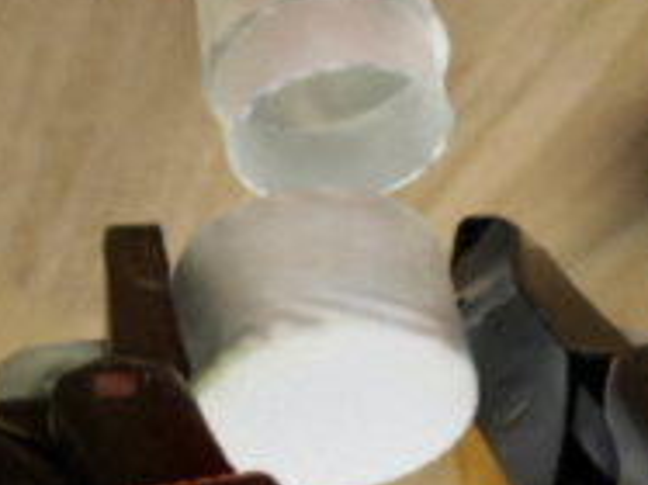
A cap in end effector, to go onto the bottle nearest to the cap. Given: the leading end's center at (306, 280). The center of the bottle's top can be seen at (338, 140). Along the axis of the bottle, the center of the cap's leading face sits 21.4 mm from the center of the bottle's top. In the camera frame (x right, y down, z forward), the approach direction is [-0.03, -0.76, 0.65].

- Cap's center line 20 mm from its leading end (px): (334, 420)
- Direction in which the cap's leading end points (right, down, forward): [-0.04, -0.68, 0.73]
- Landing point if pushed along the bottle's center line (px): (283, 143)
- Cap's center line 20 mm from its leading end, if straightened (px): (330, 431)

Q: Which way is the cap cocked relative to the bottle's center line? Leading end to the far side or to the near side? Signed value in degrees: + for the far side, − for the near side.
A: 6

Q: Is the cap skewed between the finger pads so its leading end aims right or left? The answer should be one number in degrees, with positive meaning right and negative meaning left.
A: -1
